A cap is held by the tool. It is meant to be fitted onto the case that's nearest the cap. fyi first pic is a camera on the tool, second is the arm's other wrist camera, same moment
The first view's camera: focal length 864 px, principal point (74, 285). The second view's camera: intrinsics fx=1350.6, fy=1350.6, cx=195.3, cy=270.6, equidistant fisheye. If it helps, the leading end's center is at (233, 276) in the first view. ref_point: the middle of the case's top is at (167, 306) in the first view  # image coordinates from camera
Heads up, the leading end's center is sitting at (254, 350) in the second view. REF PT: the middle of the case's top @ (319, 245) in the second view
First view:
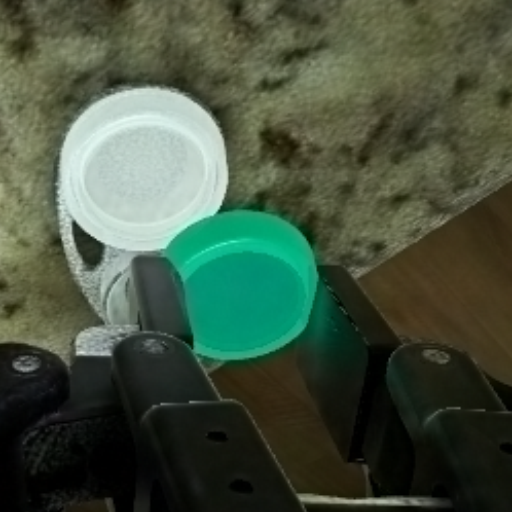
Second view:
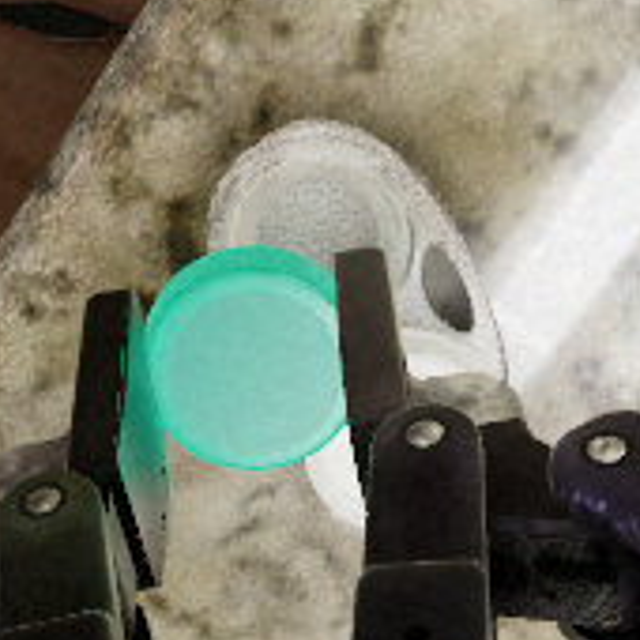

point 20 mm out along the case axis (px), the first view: (175, 373)
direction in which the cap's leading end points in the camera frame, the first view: [0.00, -0.62, 0.79]
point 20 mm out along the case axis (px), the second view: (323, 293)
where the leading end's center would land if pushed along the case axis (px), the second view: (254, 338)
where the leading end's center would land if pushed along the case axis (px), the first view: (230, 262)
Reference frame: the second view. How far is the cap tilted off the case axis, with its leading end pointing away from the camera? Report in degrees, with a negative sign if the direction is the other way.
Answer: 0
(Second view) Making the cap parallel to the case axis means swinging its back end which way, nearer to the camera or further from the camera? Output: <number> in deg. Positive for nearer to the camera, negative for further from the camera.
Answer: 0
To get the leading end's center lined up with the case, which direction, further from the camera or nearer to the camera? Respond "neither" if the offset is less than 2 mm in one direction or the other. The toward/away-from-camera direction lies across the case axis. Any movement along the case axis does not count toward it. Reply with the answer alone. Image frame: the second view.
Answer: nearer
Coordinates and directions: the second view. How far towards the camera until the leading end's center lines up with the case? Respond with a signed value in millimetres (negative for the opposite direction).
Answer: +13.9
